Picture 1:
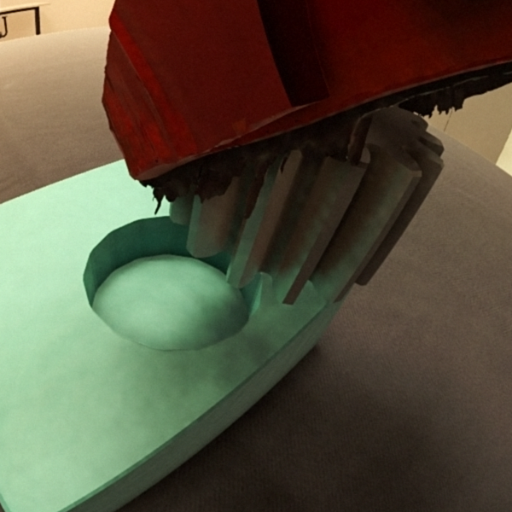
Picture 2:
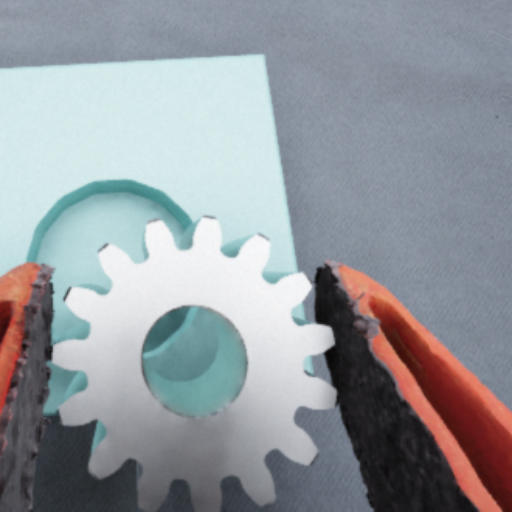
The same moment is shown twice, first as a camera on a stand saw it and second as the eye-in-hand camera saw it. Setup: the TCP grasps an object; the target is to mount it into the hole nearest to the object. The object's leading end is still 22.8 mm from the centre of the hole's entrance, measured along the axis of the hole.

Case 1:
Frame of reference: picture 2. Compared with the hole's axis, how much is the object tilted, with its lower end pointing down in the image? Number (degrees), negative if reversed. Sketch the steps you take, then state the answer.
Lower end at (179, 339)
20 mm back along its center line: (190, 354)
If it were straight, that would be at (192, 344)
The difference has a component of 10.3 px down in the image
At about 6.85 px/mm, that's 10.3 / 6.85 = 1.5 mm
Its top leans asin(1.5 / 20) = 4° that way, so its lower end points up in the image
Answer: -4
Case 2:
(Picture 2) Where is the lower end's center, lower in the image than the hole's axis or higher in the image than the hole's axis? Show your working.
Lower end at (179, 339), hole at (116, 267)
Gap along the axis ≈ 22.8 mm
Pushed straight in, it lands at (168, 335)
Its miss has a component of 68.5 px down in the image
Scale that way ≈ 4.45 px/mm
Offset = 68.5 / 4.45 = 15.4 mm
Answer: Lower
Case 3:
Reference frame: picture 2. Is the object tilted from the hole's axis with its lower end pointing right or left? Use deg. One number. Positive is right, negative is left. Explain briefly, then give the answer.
Lower end at (179, 339)
20 mm back along its center line: (190, 354)
If it were straight, that would be at (192, 344)
The difference has a component of 2.9 px left
At about 6.41 px/mm, that's 2.9 / 6.41 = 0.5 mm
Its top leans asin(0.5 / 20) = 1° that way, so its lower end points right
Answer: 1
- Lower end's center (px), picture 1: (279, 213)
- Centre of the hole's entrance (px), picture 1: (173, 271)
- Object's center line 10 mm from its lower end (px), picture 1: (294, 171)
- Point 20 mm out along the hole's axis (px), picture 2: (115, 258)
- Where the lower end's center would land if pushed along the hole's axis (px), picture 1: (253, 291)
